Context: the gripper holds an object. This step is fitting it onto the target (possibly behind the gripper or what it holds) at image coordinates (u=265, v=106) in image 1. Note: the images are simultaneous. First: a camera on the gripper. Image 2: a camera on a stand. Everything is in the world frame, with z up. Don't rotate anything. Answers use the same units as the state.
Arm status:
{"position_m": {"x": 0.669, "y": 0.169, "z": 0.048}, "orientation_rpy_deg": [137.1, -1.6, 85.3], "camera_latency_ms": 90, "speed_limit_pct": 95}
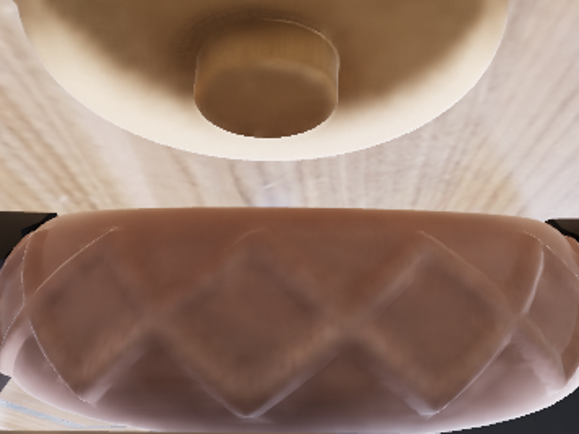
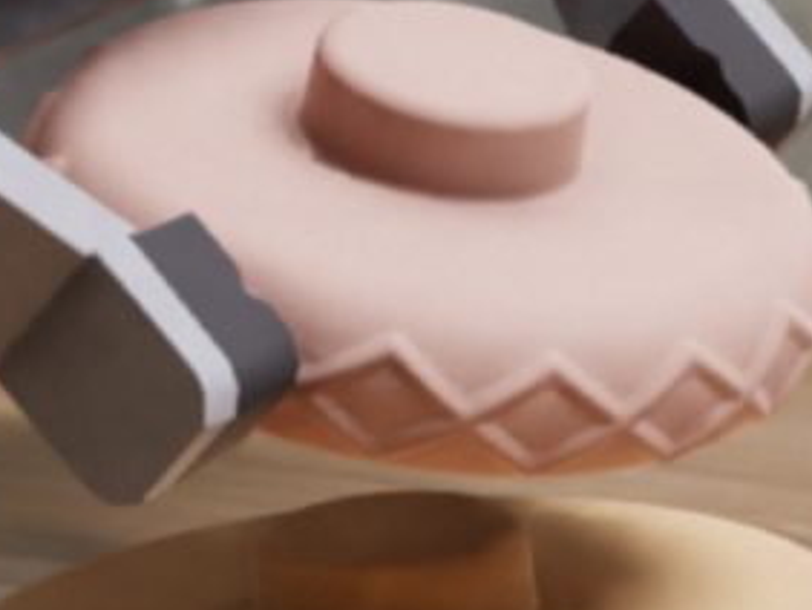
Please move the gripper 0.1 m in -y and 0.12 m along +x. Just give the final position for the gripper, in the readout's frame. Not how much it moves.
{"x": 0.789, "y": 0.069, "z": 0.048}
